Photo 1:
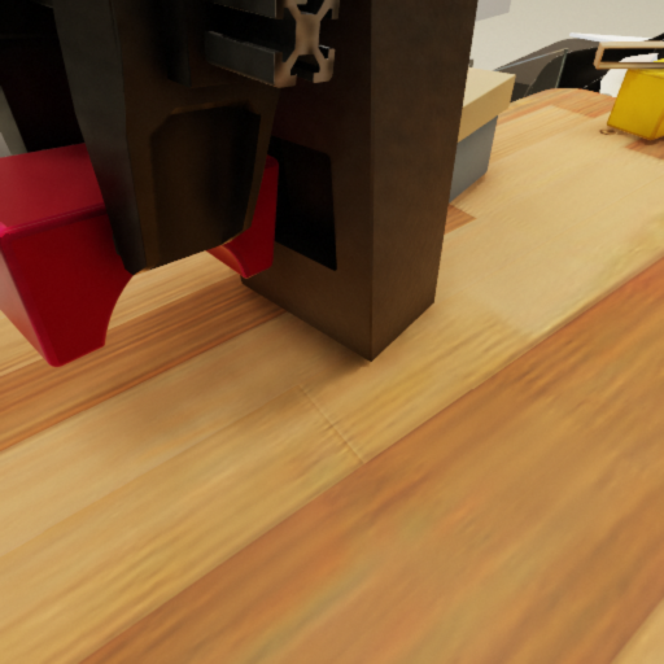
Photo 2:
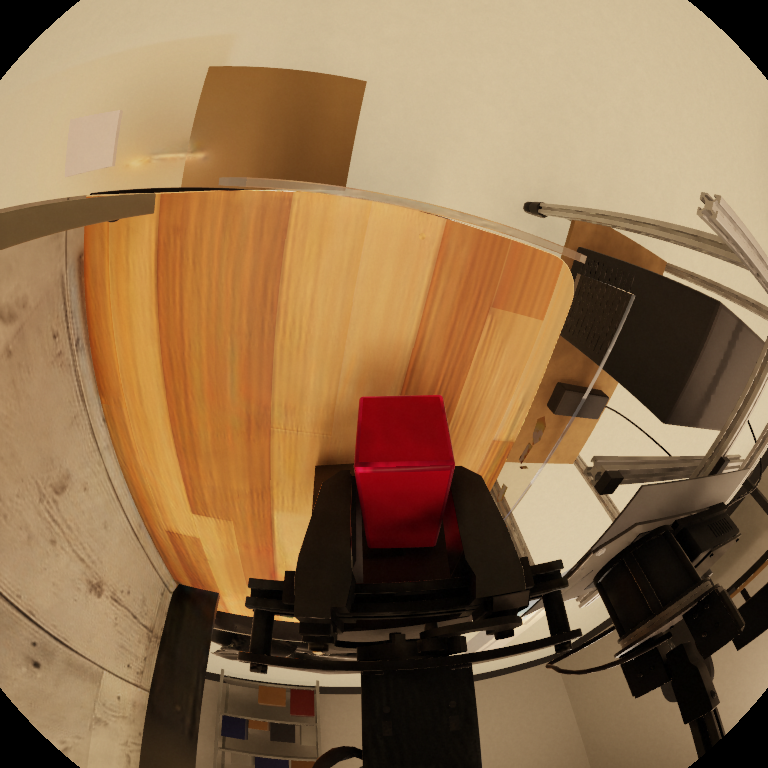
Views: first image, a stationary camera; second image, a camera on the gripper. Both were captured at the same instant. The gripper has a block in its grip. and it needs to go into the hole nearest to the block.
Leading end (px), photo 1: (241, 196)
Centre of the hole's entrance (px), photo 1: (291, 201)
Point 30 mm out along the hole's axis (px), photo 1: (197, 255)
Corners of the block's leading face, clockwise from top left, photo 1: (205, 120), (282, 158), (274, 267), (210, 225)
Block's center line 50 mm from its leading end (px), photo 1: (50, 257)
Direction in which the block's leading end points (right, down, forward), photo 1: [0.65, -0.44, 0.63]
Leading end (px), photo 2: (401, 517)
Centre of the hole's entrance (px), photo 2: (368, 528)
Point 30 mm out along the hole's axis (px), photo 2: (364, 484)
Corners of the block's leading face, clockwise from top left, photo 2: (369, 489), (430, 487), (436, 547), (367, 549)
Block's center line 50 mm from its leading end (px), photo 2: (402, 448)
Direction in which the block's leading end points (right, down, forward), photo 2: [0.03, 0.76, 0.65]
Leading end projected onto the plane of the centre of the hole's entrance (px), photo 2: (400, 524)
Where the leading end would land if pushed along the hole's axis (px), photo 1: (255, 189)
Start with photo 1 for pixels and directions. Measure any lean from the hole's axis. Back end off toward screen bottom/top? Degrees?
Toward screen top, 7.4°
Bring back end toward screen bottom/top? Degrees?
Toward screen bottom, 7.4°
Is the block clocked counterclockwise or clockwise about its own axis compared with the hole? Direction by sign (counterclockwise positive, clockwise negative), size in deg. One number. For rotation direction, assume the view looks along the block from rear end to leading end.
-6.1
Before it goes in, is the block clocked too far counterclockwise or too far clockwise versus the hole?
clockwise
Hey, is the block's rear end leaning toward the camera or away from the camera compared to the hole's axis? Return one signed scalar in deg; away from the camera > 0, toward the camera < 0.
-6.7
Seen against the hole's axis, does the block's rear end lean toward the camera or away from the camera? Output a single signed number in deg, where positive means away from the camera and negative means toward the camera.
-6.7
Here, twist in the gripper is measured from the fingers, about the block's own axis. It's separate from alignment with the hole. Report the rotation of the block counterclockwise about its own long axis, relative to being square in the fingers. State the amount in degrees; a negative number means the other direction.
-1.9
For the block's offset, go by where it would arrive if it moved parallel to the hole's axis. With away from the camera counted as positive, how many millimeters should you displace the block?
-12.9 mm
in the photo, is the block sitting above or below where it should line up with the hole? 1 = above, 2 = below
1
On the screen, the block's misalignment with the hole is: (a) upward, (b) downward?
(a) upward
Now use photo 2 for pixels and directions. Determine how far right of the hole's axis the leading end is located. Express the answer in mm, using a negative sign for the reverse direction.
14.6
